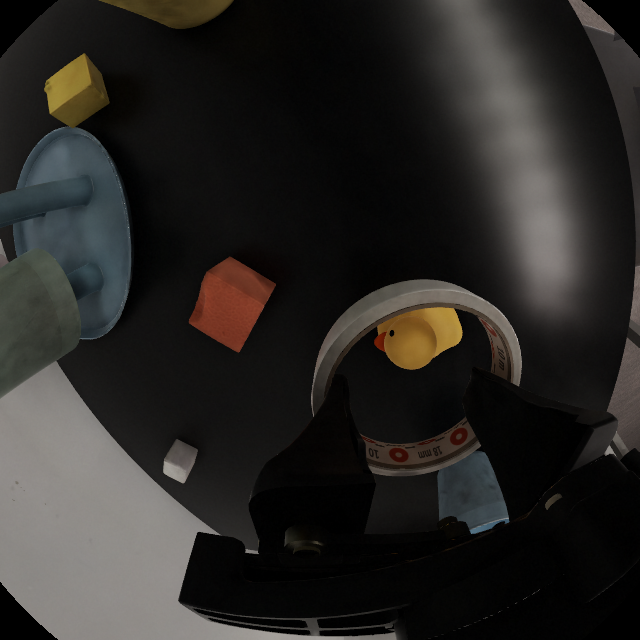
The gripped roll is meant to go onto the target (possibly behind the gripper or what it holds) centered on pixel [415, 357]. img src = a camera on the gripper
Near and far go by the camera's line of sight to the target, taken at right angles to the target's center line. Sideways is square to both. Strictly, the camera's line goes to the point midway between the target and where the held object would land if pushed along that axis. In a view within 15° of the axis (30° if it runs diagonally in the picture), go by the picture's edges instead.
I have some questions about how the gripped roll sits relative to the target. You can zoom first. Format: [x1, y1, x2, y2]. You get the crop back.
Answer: [250, 230, 540, 520]
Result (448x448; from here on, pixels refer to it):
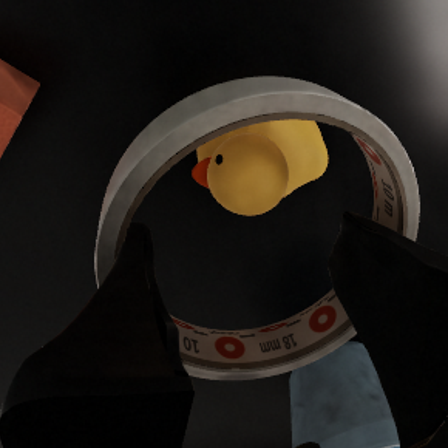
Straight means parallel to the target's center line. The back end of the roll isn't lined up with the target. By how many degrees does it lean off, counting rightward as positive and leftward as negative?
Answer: +5°
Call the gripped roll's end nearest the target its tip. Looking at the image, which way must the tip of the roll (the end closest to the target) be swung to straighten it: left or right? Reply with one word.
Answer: right
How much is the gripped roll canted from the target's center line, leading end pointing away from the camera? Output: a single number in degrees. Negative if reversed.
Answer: 6
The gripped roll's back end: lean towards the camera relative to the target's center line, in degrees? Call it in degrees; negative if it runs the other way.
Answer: 6
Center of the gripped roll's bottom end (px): [255, 231]
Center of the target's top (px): [256, 197]
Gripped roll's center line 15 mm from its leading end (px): [269, 260]
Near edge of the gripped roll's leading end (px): [202, 88]
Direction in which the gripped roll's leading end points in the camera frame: [0.06, -0.32, 0.95]
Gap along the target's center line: 16.9 mm
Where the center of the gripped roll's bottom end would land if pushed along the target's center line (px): [245, 198]
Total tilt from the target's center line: 8 degrees
